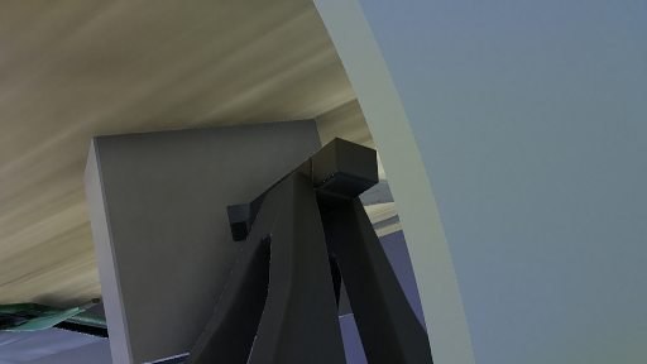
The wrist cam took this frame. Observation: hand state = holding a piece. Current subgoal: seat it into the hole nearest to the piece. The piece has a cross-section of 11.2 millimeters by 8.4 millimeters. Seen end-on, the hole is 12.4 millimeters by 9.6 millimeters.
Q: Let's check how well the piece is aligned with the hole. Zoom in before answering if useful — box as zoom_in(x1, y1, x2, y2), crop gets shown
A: zoom_in(150, 120, 350, 320)
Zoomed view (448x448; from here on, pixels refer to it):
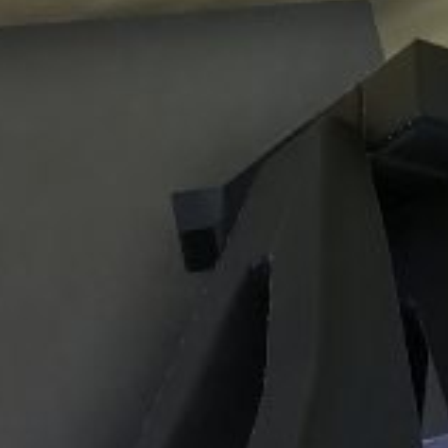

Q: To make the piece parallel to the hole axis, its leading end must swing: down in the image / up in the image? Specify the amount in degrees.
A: 8 deg up

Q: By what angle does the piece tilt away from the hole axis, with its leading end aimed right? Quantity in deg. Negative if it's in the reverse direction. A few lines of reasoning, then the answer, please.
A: Leading end at [263, 228]
30 mm back along its center line: [414, 124]
If it were straight, that would be at [363, 152]
The difference has a component of 54.8 px right
At about 9.49 px/mm, that's 54.8 / 9.49 = 5.8 mm
Its rear end leans asin(5.8 / 30) = 11° that way, so its leading end points left
Final answer: -11

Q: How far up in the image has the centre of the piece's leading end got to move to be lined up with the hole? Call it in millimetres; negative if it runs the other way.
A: 1.1

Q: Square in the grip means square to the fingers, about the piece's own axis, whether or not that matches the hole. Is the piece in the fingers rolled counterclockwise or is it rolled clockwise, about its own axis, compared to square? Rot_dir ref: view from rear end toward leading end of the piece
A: counterclockwise

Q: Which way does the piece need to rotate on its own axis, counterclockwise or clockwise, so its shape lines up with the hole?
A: counterclockwise

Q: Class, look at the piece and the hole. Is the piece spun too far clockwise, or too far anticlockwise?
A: clockwise
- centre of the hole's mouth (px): [228, 225]
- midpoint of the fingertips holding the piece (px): [362, 160]
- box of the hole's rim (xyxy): [169, 179, 286, 273]
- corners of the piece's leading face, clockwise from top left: [221, 184], [305, 204], [305, 271], [219, 253]
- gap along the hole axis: 4.3 mm
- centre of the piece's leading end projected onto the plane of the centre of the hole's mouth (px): [251, 237]
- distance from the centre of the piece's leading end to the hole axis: 3.1 mm
